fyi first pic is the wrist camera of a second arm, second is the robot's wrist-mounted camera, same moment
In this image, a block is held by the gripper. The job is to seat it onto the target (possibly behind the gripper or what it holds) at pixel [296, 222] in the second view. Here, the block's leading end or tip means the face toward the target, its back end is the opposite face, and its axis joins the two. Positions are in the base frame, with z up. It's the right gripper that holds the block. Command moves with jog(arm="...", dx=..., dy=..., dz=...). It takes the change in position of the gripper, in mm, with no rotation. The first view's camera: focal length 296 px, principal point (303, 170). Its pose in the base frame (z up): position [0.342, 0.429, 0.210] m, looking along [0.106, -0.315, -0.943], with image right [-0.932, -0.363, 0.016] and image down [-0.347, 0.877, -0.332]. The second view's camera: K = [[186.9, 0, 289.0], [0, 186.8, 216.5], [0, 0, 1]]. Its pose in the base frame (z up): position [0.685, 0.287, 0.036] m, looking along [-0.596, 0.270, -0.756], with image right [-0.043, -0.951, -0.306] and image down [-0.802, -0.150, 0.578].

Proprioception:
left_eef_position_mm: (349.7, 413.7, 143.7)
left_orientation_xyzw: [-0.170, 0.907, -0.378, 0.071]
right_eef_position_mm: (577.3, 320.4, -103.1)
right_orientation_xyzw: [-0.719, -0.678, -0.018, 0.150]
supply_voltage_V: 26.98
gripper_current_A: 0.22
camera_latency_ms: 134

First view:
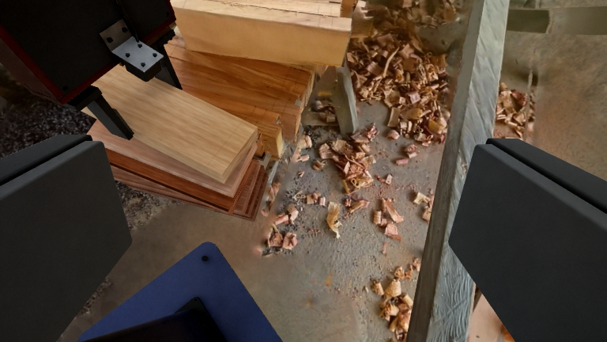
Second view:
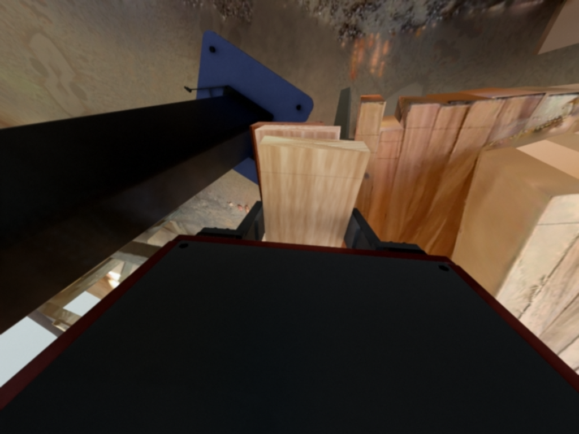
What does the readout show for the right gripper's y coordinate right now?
320.4
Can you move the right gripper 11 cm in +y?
jog(arm="right", dx=0.0, dy=110.0, dz=0.0)
